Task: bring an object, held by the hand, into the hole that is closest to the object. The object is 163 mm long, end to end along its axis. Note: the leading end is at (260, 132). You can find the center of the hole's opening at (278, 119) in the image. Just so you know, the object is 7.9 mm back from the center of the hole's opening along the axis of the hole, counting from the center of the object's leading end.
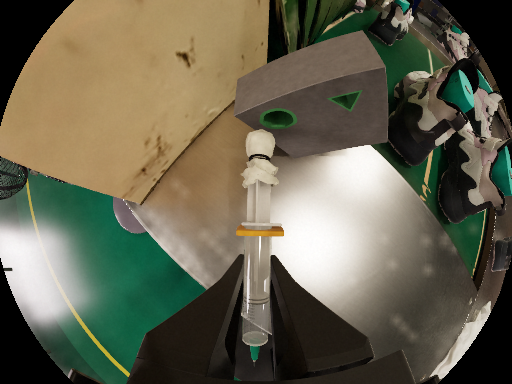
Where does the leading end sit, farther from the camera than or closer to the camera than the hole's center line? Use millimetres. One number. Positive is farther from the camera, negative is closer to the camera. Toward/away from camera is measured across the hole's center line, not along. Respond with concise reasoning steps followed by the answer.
Leading end at (260, 132), hole at (278, 119)
Gap along the axis ≈ 7.9 mm
Pushed straight in, it lands at (260, 123)
Its miss has a component of 3.4 px farther from the camera
Scale that way ≈ 0.8 px/mm
Offset = 3.4 / 0.8 = 4.2 mm
So: 4.2
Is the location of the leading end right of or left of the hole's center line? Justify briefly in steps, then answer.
Leading end at (260, 132), hole at (278, 119)
Gap along the axis ≈ 7.9 mm
Pushed straight in, it lands at (260, 123)
Its miss has a component of 17.5 px left
Scale that way ≈ 1.49 px/mm
Offset = 17.5 / 1.49 = 11.7 mm
So: Left
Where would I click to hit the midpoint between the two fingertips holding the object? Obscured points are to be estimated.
(257, 262)
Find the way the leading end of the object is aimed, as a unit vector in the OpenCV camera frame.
[0.02, -0.98, 0.20]
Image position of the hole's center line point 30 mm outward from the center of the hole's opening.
(279, 161)
